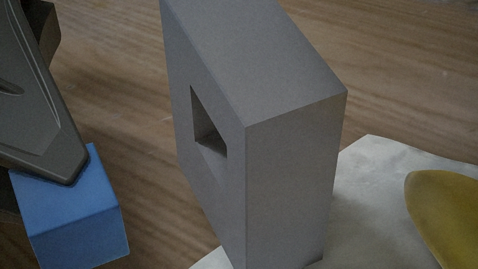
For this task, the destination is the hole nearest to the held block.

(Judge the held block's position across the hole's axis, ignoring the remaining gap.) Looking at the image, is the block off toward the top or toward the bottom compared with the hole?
It's off toward the bottom of the image.

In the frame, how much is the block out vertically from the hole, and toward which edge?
6 mm, toward the bottom edge

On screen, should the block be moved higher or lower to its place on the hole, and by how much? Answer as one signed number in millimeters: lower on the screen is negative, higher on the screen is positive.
+6 mm
